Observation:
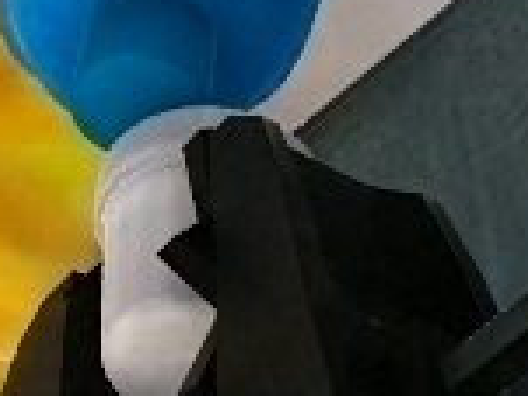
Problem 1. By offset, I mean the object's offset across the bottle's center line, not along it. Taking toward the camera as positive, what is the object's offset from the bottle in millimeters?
-6.7 mm
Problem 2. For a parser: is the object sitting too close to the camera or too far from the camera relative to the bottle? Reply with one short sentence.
It is too far from the camera.
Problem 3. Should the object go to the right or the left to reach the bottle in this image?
The left
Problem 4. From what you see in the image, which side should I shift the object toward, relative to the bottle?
The left
